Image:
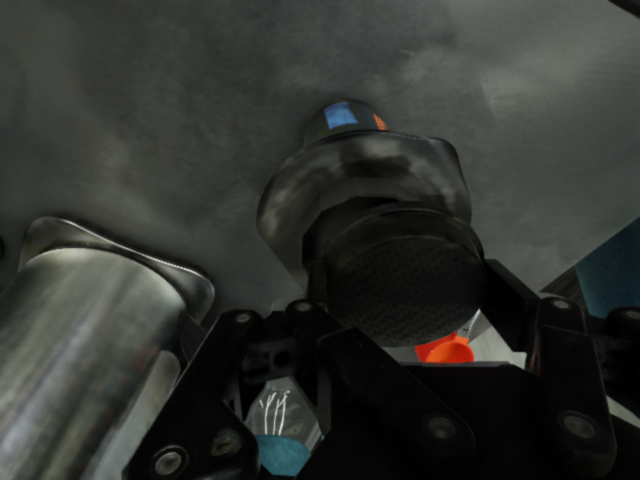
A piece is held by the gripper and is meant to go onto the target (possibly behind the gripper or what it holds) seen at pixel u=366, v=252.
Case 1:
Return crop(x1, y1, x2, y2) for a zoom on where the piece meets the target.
crop(250, 10, 640, 400)
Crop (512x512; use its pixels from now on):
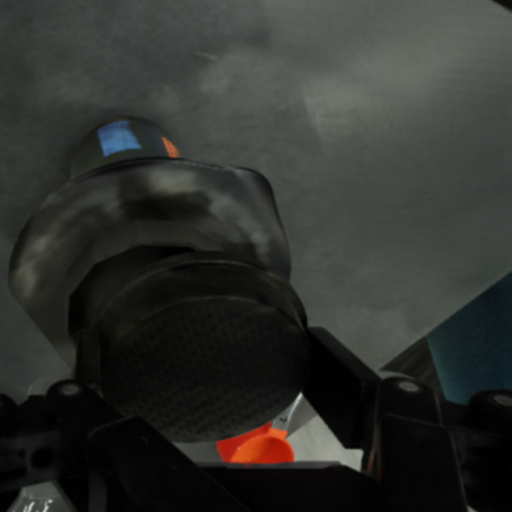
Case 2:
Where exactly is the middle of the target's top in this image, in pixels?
[152, 318]
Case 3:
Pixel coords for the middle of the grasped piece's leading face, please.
[194, 341]
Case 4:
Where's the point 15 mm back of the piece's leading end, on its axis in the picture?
[202, 372]
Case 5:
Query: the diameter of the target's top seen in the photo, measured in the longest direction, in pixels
181 px
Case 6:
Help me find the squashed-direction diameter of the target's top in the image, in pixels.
140 px
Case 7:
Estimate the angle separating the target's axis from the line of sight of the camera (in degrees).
39°
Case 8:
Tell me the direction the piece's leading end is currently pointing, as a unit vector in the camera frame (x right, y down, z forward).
[0.00, -0.62, 0.79]
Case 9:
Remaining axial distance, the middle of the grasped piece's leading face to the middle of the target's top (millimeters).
4.6 mm
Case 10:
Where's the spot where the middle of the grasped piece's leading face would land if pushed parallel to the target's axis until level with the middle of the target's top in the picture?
[192, 332]
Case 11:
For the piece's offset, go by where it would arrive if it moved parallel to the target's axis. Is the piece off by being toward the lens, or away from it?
Away from the lens, 10.1 mm.
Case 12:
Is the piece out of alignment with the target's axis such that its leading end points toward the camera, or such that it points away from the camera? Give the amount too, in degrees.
toward, 1°
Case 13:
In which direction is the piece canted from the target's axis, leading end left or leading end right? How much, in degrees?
right, 1°
